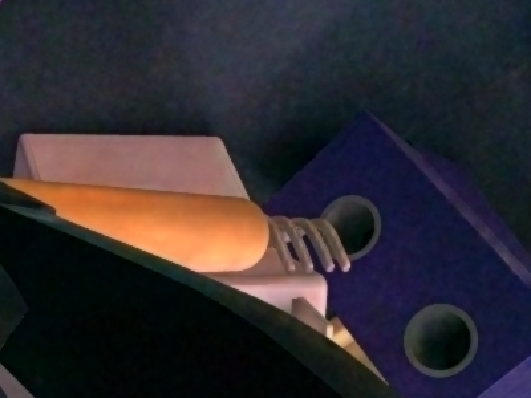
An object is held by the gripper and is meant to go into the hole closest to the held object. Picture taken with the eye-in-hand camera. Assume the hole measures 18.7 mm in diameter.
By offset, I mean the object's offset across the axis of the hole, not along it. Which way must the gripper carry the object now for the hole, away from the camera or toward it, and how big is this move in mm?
Away from the camera, 4.7 mm.

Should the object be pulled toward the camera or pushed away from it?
pushed

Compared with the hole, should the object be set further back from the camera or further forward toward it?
Further back

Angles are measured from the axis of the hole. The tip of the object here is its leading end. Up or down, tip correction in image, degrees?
Down 12°

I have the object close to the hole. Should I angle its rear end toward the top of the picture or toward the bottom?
Top

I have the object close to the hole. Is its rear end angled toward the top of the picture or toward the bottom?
Bottom

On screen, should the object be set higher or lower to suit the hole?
lower

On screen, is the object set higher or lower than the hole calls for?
higher
